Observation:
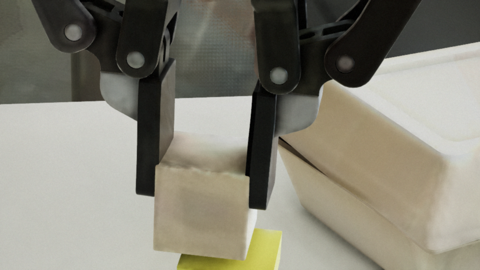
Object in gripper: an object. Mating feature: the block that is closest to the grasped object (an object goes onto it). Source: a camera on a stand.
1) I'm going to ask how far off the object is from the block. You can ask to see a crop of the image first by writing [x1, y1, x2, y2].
[70, 10, 330, 270]
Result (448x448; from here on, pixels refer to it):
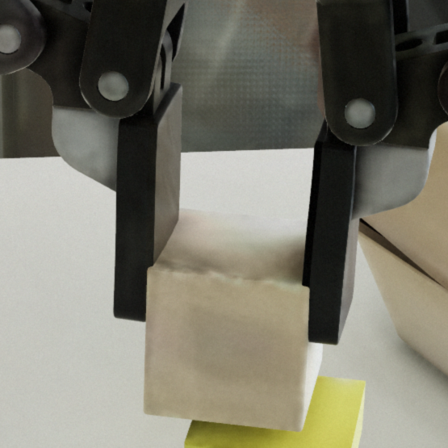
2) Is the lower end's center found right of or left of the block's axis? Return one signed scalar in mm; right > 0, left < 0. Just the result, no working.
-7.9
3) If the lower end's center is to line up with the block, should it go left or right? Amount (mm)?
right, 7.9 mm
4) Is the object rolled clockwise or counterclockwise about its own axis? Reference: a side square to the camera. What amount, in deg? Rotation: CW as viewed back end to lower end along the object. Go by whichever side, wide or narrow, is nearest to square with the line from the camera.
clockwise, 8°
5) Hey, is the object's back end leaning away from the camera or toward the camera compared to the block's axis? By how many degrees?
away, 3°
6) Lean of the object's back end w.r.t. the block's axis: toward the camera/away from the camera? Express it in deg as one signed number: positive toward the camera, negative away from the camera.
-3
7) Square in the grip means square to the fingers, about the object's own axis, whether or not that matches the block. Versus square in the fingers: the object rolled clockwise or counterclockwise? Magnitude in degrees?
counterclockwise, 1°
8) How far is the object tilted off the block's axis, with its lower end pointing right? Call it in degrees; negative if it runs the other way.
0
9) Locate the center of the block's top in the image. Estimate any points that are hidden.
x=277, y=410
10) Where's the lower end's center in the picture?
x=234, y=388
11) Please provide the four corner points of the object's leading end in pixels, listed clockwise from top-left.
x=172, y=345, x=322, y=361, x=302, y=434, x=142, y=415
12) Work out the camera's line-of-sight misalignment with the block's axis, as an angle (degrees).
59°
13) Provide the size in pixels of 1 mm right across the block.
5.5
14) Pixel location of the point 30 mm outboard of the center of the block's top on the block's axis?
x=285, y=264
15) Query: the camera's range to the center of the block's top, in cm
38.3 cm
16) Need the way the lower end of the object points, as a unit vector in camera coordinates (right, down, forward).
[-0.05, 0.92, 0.39]
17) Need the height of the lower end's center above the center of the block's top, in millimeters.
4.1 mm
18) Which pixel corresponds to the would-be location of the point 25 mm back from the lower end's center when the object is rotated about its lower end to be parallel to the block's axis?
x=240, y=265
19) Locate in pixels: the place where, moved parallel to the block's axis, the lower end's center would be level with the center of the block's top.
x=234, y=407
